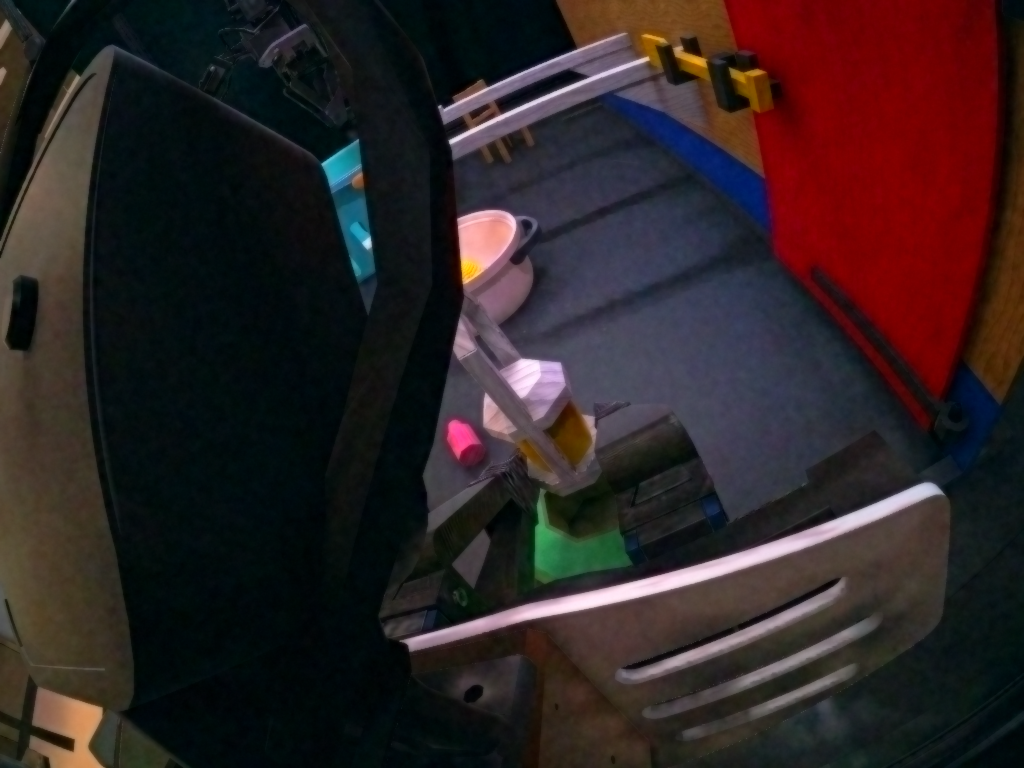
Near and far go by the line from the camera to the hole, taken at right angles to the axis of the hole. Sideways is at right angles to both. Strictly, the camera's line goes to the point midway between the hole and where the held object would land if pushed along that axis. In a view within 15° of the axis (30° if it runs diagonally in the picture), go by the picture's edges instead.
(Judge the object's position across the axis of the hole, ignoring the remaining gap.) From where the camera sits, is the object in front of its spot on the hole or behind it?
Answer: in front
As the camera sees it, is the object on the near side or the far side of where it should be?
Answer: the near side
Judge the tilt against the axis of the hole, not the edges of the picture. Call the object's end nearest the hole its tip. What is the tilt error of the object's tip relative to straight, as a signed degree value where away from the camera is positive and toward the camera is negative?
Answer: -10°
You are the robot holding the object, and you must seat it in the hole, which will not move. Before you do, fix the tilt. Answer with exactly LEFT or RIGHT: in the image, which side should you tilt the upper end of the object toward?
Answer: RIGHT
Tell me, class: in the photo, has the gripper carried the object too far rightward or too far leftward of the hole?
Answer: It has carried it too far rightward.
